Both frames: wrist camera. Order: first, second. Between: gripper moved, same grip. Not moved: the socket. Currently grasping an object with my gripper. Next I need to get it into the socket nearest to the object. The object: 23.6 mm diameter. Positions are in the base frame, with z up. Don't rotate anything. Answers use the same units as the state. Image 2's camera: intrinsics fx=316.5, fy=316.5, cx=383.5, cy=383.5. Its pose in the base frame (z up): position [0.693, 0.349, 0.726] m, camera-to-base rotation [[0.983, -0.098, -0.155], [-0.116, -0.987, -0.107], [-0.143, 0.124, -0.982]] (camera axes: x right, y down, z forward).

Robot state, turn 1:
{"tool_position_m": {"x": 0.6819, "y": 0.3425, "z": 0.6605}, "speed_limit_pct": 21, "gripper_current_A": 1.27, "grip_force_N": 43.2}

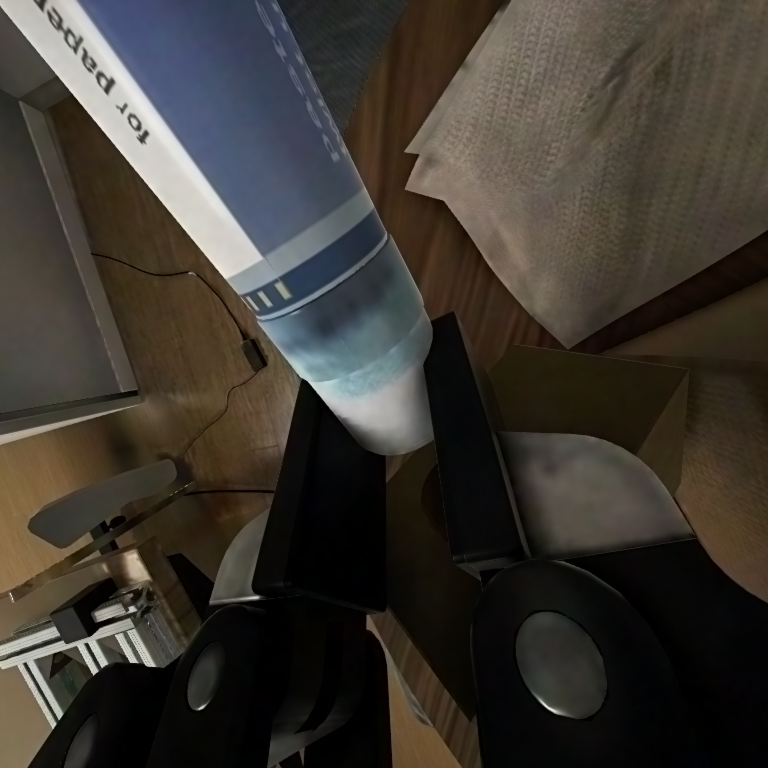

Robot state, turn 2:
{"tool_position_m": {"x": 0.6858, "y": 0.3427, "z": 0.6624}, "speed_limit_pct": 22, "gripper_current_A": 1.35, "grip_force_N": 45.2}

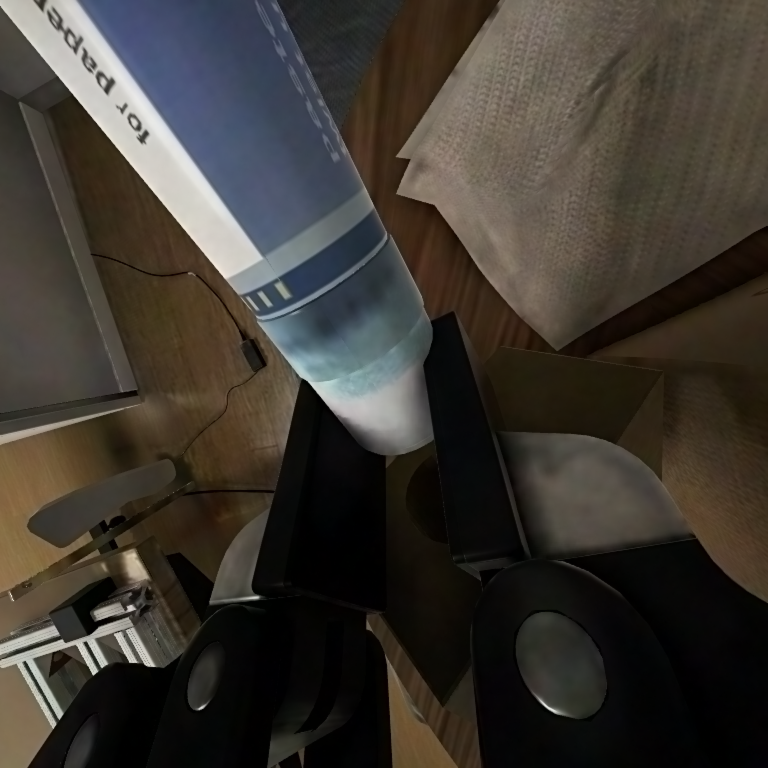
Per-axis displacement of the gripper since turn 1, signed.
{"x": 0.0039, "y": 0.0002, "z": 0.0019}
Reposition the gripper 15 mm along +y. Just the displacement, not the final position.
{"x": 0.0000, "y": 0.0150, "z": 0.0000}
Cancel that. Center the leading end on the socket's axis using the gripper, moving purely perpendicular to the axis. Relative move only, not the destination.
{"x": 0.0007, "y": -0.0009, "z": 0.0019}
